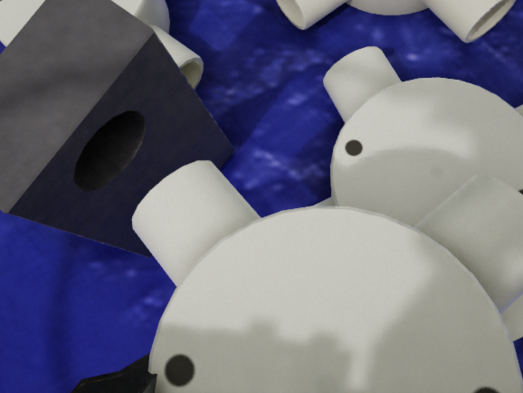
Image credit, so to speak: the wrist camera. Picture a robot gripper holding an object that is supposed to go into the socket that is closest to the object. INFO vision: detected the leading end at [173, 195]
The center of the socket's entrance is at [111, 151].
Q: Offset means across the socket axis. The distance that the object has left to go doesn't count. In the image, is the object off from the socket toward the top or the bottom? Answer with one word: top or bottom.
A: top
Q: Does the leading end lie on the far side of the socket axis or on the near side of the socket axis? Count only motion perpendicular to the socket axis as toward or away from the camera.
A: near side
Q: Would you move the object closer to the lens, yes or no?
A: No
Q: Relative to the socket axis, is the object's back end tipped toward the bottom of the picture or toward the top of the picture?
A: down
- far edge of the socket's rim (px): [128, 165]
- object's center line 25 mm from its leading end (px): [238, 275]
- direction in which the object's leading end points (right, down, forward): [-0.63, -0.72, 0.31]
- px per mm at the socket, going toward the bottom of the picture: 3.8
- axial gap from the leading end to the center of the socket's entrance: 0.024 m
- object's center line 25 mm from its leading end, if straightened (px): [254, 258]
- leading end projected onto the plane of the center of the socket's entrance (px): [104, 140]
